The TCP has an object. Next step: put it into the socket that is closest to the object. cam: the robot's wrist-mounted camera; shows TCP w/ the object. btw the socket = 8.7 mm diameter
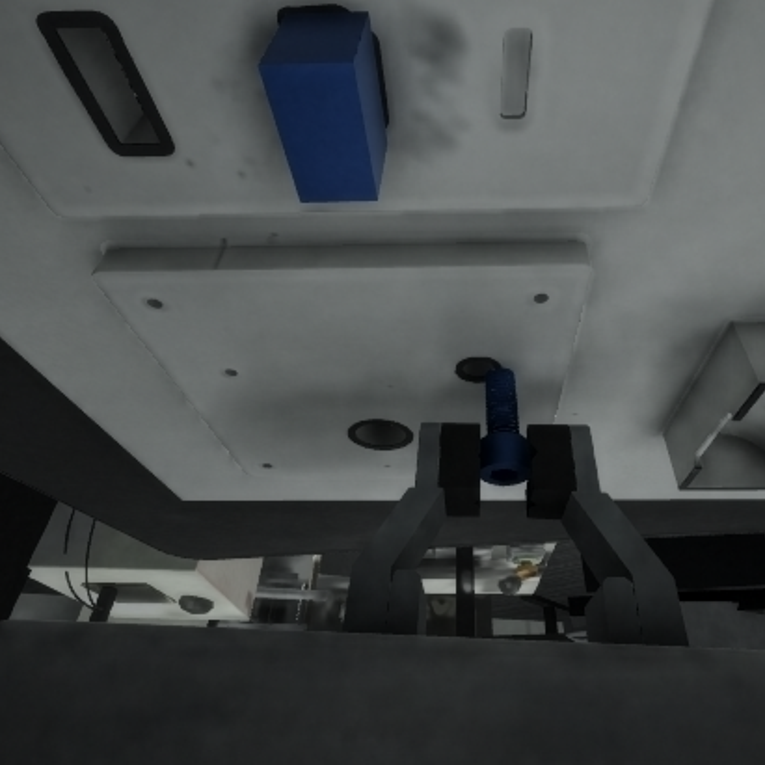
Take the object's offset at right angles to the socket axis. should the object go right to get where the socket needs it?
no

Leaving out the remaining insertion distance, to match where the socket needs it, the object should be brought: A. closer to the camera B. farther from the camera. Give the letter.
A

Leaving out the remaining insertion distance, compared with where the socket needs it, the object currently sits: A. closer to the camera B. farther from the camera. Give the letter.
B

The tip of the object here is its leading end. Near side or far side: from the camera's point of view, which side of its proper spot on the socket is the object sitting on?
Far side
